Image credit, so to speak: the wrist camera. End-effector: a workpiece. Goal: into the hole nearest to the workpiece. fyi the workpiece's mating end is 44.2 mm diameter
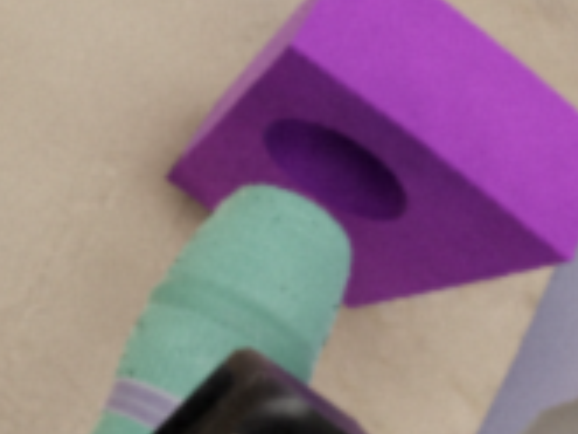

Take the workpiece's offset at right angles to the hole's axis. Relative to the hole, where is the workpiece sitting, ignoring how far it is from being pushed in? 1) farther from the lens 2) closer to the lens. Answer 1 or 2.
2
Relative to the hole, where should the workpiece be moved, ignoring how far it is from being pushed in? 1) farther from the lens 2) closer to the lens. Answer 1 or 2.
1
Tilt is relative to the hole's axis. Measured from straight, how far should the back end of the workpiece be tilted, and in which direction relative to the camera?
7°, away from the camera
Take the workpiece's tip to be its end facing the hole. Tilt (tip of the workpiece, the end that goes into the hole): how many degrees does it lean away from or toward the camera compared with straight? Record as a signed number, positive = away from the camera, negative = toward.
7°
